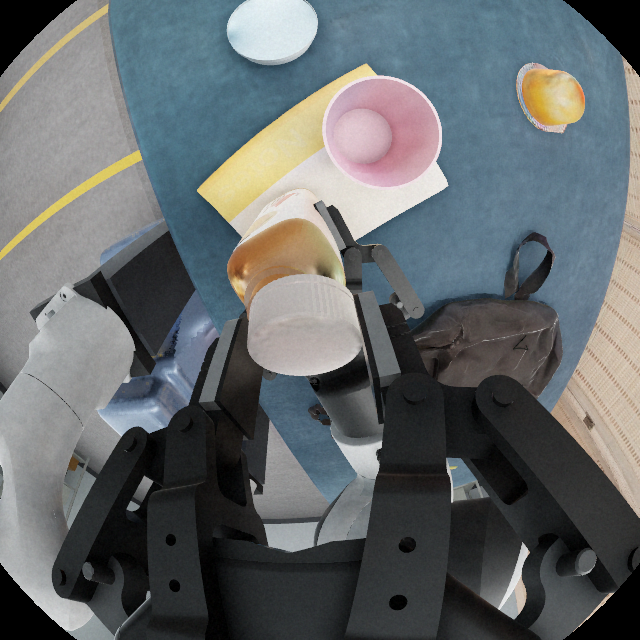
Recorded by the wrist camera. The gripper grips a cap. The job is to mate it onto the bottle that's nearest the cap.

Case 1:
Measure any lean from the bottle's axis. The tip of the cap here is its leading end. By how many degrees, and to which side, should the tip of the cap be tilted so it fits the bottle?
5° to the right

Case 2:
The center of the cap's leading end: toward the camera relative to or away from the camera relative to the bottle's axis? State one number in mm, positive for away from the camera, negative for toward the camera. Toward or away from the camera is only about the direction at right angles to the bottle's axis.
-15.3

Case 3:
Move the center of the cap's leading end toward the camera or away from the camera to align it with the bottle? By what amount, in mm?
away, 15.3 mm

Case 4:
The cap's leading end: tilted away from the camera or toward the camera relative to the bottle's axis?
toward

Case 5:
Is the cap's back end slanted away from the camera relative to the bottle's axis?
yes

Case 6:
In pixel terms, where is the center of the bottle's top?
(280, 315)

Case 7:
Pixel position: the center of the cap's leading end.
(303, 312)

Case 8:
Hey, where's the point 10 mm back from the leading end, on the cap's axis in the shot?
(304, 334)

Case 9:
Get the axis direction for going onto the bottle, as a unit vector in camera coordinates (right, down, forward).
[-0.04, -0.58, 0.82]

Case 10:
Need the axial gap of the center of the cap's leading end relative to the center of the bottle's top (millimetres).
18.6 mm

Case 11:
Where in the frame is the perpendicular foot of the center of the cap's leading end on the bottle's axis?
(277, 342)

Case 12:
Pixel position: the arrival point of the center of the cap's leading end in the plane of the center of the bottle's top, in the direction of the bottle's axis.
(303, 287)
